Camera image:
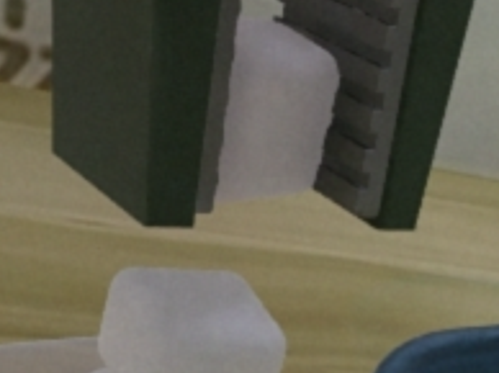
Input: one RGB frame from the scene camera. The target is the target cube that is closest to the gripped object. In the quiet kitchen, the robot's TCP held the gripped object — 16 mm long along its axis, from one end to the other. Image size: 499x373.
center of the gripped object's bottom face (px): (227, 180)
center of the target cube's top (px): (204, 296)
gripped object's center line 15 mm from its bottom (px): (255, 45)
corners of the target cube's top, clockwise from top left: (115, 257), (241, 265), (291, 334), (160, 330)
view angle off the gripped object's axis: 68°
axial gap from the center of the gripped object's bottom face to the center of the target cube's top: 13.2 mm
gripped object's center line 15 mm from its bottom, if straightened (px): (260, 47)
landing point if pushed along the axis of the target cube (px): (201, 286)

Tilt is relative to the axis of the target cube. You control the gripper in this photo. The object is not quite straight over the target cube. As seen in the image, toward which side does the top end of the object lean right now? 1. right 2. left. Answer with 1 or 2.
2

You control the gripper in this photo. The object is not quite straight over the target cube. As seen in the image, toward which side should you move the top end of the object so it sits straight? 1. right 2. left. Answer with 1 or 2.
1

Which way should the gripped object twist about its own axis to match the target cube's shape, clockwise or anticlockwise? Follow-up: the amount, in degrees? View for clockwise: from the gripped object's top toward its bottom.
clockwise, 20°

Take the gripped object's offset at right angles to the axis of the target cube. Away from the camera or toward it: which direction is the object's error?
Away from the camera.

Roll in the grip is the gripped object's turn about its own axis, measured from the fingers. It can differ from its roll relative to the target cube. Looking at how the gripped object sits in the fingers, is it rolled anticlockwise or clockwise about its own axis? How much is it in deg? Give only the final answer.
anticlockwise, 15°
